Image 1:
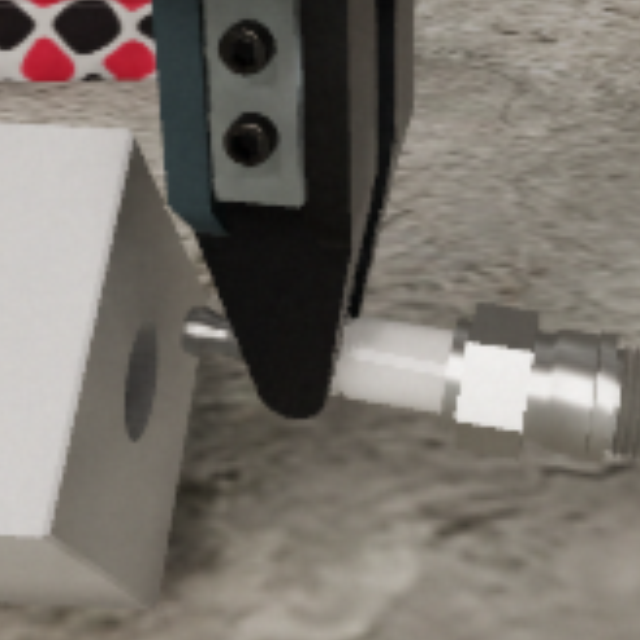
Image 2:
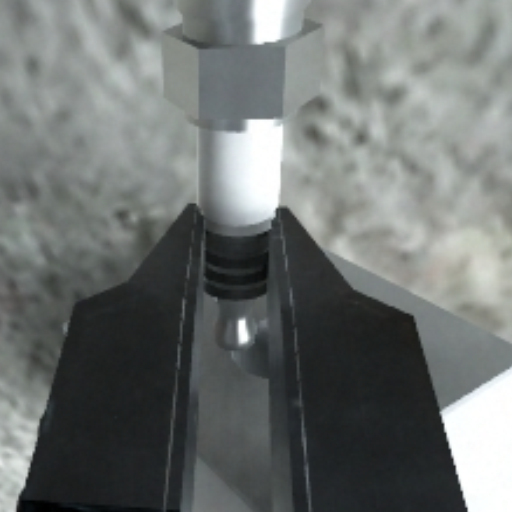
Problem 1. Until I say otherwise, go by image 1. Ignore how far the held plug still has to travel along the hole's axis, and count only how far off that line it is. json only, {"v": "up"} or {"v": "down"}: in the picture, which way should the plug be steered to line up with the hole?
{"v": "down"}
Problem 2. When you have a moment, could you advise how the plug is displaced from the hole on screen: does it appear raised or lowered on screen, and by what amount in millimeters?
Raised, 6 mm
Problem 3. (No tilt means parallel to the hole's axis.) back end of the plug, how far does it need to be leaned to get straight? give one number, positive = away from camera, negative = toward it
+4.4°
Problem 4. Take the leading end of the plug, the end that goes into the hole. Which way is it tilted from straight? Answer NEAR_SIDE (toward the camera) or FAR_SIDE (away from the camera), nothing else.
FAR_SIDE
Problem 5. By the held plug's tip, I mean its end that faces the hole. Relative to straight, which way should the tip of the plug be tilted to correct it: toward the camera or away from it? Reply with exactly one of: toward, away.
toward
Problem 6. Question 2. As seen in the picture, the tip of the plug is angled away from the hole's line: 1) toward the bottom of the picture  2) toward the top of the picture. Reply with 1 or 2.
2
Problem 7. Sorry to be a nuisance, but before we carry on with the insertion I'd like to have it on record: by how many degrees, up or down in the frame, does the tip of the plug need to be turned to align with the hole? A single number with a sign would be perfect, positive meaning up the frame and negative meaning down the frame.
-6.0°
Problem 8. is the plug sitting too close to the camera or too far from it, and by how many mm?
too far from the camera, 3 mm
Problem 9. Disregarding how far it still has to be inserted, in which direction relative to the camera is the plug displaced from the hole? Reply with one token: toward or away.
away
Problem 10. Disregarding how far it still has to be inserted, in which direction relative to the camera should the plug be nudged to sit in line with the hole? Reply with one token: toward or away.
toward
